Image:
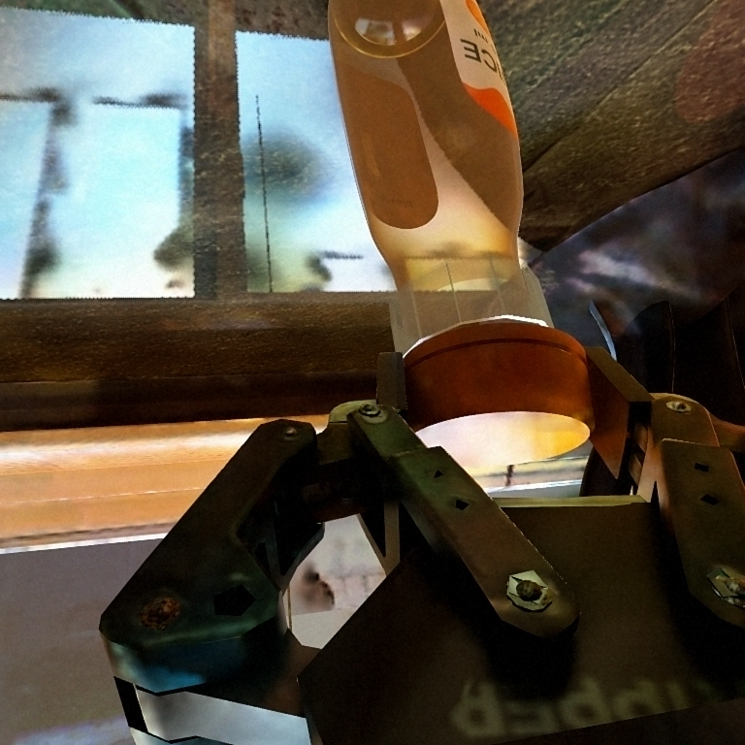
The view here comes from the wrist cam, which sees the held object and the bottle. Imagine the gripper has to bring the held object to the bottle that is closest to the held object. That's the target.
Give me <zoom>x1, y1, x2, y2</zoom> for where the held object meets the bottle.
<zoom>370, 250, 660, 540</zoom>
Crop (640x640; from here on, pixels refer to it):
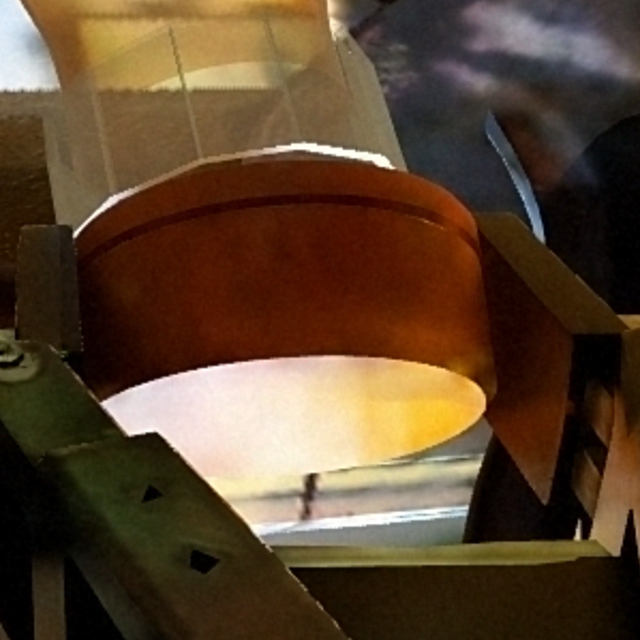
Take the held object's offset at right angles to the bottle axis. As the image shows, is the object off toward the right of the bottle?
Yes
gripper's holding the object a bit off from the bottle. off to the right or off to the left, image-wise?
to the right
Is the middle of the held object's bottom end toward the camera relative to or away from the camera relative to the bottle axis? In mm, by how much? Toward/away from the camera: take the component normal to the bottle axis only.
0 mm
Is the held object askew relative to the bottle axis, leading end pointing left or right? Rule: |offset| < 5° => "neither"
Right
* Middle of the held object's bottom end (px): (262, 256)
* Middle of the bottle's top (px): (234, 239)
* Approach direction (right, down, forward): [-0.13, -0.89, 0.44]
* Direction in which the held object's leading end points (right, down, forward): [0.00, -0.90, 0.43]
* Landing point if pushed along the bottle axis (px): (256, 232)
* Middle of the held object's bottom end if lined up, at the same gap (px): (240, 263)
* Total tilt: 7°
